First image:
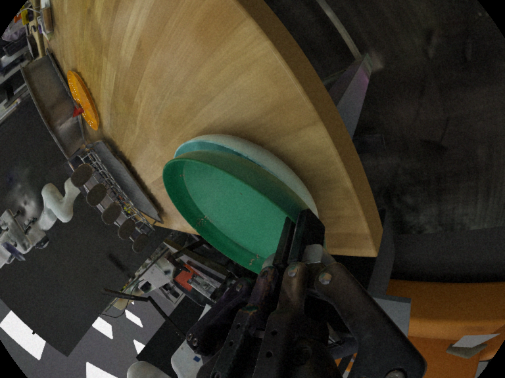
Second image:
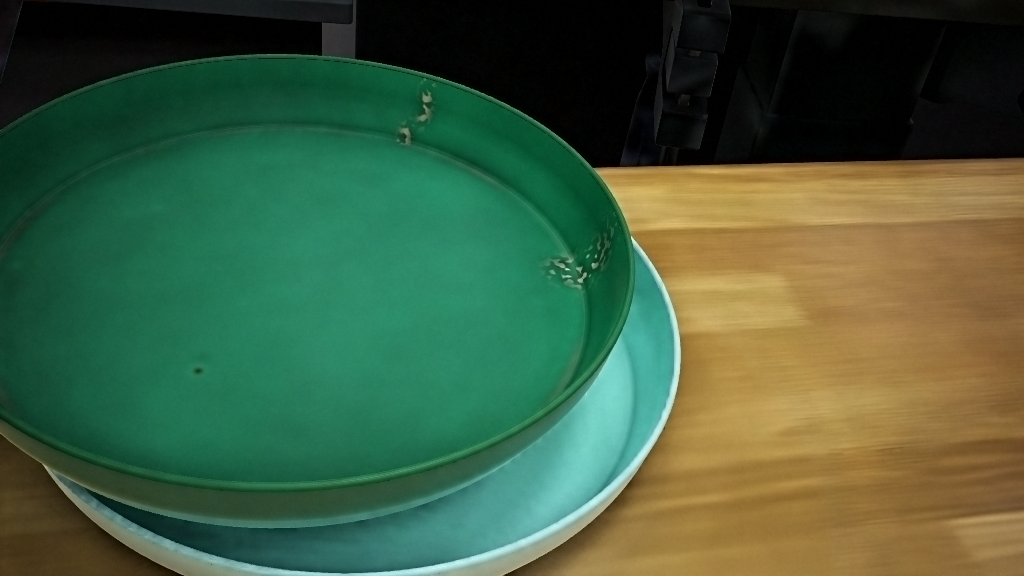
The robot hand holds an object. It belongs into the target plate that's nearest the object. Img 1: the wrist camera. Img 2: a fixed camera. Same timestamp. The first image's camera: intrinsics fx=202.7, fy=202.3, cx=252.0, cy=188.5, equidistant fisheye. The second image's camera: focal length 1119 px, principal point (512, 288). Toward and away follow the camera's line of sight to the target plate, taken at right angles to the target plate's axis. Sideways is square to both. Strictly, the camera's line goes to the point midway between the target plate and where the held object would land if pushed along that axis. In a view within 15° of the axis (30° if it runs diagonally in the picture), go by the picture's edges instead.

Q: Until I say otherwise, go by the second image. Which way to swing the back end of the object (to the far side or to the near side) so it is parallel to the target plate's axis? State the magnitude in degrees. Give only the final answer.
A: Near side, 1 deg
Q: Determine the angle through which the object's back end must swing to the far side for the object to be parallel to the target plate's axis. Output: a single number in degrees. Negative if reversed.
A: -1
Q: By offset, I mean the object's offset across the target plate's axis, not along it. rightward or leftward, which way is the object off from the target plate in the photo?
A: leftward
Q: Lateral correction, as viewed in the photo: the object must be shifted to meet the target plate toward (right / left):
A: Right
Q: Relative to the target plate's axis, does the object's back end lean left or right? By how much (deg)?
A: 0 deg
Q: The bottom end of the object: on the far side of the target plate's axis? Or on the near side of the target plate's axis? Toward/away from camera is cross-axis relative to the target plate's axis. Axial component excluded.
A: Far side
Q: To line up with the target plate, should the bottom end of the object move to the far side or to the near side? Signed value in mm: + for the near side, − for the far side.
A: 3
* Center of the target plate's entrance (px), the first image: (235, 214)
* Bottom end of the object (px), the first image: (246, 218)
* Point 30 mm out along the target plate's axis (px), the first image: (219, 234)
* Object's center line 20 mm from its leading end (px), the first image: (235, 233)
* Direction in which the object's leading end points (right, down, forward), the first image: [0.52, -0.67, 0.53]
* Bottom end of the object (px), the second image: (294, 289)
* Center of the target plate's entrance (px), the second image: (356, 301)
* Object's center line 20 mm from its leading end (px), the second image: (293, 231)
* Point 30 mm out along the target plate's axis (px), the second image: (358, 215)
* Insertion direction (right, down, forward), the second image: [-0.11, 0.76, 0.64]
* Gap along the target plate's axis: 2 mm
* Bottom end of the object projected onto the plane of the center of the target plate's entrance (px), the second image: (295, 295)
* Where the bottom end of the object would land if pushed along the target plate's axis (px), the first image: (247, 216)
